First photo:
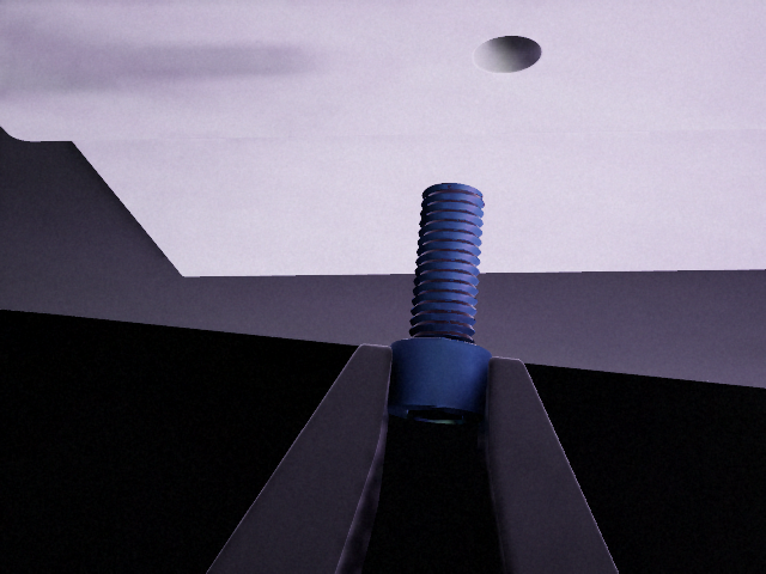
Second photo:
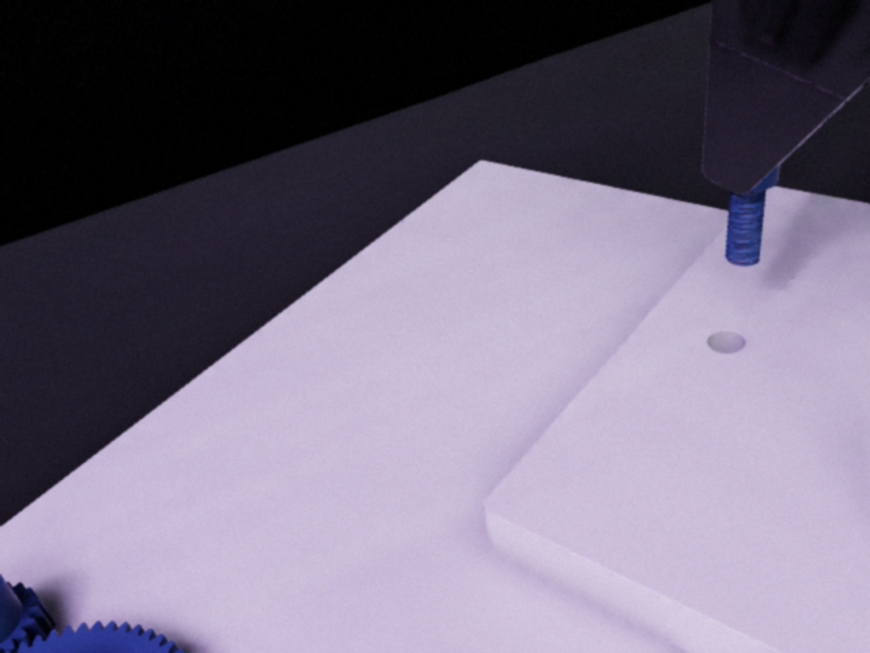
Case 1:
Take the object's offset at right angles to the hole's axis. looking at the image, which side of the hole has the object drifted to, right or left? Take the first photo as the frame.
left

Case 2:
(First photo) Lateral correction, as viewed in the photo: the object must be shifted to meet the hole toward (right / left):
Right

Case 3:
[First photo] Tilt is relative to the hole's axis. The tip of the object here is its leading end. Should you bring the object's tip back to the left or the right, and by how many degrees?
The left, 6.0°
